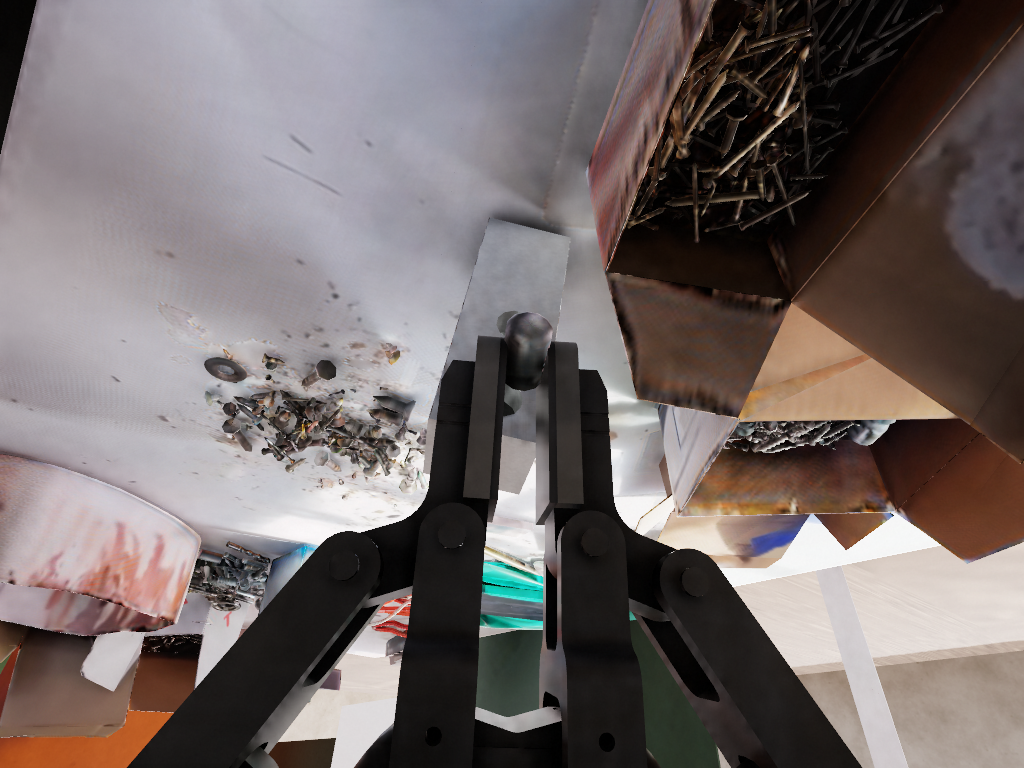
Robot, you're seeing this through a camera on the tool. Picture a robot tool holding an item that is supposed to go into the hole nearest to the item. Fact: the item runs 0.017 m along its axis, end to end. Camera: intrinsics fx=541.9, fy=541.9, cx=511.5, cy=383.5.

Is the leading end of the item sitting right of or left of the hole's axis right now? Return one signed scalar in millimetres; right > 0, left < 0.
3.4
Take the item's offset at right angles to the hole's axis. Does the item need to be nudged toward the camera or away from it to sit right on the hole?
Away from it
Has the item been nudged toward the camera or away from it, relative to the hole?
Toward it
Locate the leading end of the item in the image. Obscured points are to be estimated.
(522, 373)
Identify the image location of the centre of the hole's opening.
(500, 397)
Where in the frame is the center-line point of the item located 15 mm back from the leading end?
(529, 331)
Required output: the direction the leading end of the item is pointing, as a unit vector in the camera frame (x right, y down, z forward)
[-0.08, 0.58, 0.81]
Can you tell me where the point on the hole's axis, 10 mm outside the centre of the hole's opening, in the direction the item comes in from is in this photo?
(506, 376)
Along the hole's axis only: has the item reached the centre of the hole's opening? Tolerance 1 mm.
no
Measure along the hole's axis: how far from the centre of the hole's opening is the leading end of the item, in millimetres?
25.1 mm
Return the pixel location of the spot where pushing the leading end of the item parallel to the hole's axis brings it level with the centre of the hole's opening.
(504, 427)
